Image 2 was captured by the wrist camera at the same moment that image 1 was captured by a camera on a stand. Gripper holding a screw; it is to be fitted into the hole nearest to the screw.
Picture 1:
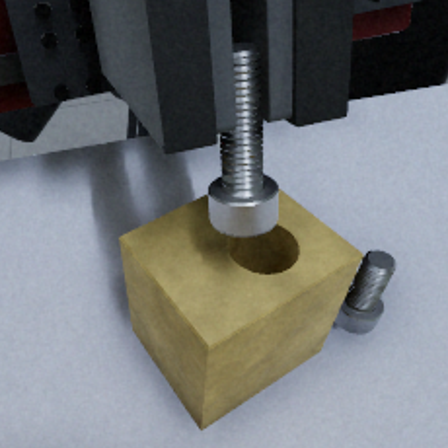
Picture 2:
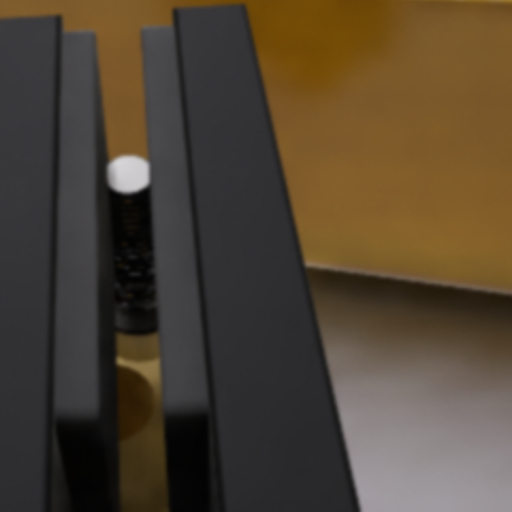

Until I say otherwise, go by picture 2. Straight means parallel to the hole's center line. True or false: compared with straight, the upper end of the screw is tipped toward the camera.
True

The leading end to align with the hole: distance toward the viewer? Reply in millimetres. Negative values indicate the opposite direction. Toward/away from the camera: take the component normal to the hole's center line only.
1.4

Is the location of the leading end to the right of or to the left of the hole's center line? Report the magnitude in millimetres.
5.2 mm right

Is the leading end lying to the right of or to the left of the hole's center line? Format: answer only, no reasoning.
Right
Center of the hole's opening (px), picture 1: (262, 246)
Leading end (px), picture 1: (243, 220)
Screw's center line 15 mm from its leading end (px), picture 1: (241, 129)
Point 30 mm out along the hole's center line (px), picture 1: (292, 93)
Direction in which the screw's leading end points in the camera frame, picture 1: [0.16, 0.84, 0.52]
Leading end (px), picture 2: (140, 324)
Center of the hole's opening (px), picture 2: (104, 402)
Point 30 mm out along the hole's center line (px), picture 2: (77, 190)
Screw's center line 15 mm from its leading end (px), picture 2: (133, 242)
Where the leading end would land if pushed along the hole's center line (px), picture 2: (146, 388)
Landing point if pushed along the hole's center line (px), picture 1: (237, 259)
